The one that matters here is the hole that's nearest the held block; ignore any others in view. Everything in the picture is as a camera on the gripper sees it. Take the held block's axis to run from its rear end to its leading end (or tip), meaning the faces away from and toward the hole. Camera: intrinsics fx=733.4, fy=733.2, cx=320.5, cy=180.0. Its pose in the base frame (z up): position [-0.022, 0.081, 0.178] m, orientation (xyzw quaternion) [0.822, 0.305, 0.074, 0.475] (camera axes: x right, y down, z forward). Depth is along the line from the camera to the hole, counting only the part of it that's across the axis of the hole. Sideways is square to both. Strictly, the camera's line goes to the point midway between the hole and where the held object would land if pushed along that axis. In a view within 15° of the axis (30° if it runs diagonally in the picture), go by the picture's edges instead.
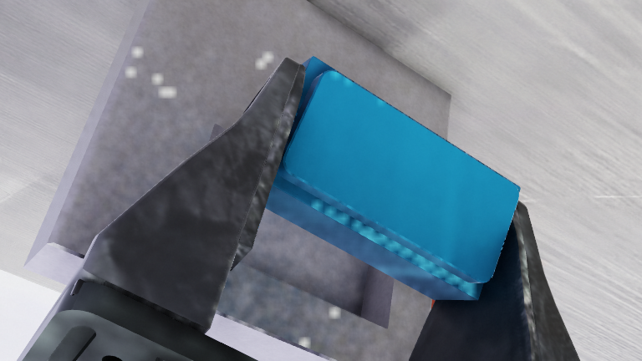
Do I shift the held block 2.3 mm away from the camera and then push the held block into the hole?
Not yet. That move goes the wrong way. Tilt the held block's rear end 6.7 deg up in the image and 16.7 deg away from the camera, pivoting on its leading end. Turn it 4.5 deg counterclockwise, as seen from its rear end. Shift the held block 2.3 mm towards the camera. Then guide it straight in.

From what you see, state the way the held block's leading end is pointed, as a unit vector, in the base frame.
[0.10, -0.95, -0.29]

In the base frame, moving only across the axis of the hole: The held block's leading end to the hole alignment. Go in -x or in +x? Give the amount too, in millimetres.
1.2 mm -x

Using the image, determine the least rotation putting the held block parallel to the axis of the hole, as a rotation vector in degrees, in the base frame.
[-17, 0, -6]

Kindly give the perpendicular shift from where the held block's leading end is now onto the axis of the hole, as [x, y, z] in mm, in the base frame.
[-1.2, 0.0, 2.1]

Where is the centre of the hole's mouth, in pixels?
[303, 228]

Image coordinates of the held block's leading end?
[361, 192]

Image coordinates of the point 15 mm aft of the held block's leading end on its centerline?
[391, 184]

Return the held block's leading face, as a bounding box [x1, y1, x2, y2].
[228, 77, 475, 302]

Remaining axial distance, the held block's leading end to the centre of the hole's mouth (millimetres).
24.9 mm

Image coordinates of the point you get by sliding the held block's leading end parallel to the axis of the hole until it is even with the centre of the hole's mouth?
[307, 223]

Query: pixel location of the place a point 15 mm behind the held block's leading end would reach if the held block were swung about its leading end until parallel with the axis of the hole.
[399, 171]
